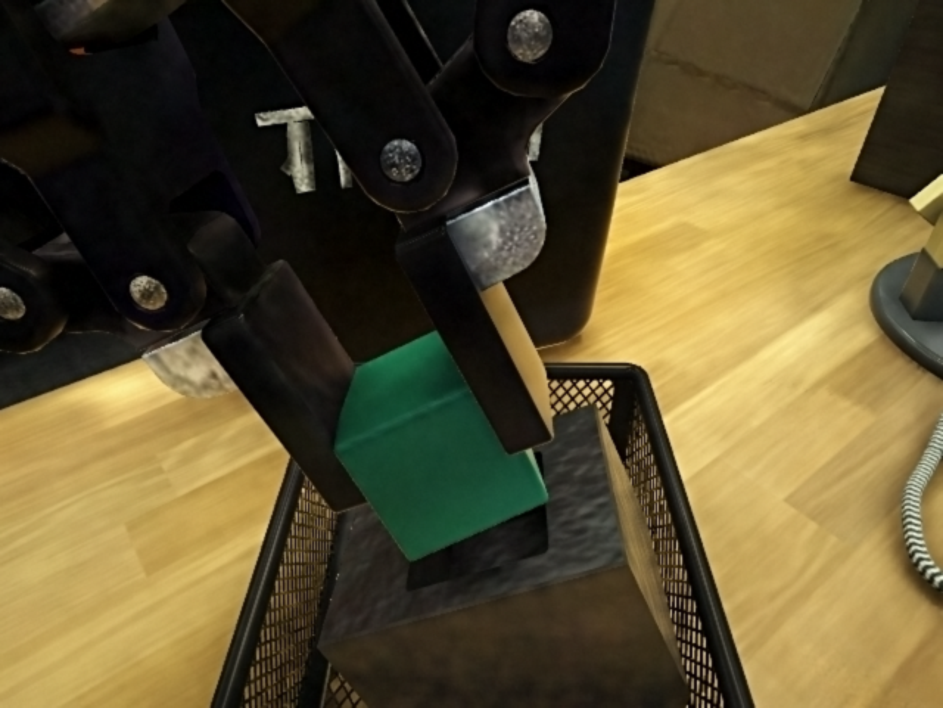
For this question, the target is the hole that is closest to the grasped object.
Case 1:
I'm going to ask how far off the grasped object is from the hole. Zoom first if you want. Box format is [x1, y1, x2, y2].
[260, 290, 670, 700]
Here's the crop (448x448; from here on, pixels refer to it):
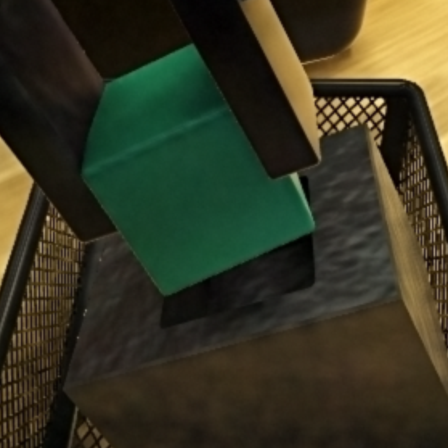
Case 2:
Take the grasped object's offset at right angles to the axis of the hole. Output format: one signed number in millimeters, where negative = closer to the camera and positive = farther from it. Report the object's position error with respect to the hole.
-4
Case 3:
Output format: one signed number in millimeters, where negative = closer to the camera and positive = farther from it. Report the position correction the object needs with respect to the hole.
4
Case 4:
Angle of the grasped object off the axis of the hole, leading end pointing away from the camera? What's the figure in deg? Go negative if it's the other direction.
0.3
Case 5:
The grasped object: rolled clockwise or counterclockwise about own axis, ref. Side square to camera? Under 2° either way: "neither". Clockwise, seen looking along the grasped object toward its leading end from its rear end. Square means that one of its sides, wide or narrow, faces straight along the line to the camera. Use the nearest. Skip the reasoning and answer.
Clockwise
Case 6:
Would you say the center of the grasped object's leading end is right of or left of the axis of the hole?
Right
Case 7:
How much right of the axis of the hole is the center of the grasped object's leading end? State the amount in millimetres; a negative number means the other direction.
2
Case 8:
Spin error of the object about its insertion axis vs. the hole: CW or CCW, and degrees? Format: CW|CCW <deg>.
CCW 10.2
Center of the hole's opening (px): (238, 246)
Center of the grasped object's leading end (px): (230, 214)
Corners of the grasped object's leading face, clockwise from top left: (159, 199), (287, 142), (318, 232), (163, 300)
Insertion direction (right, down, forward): [0.42, 0.80, 0.43]
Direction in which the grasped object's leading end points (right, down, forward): [0.42, 0.80, 0.44]
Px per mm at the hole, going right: 5.8
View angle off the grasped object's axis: 54.0°
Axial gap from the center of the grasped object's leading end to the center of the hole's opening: 9 mm
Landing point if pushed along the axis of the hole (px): (253, 253)
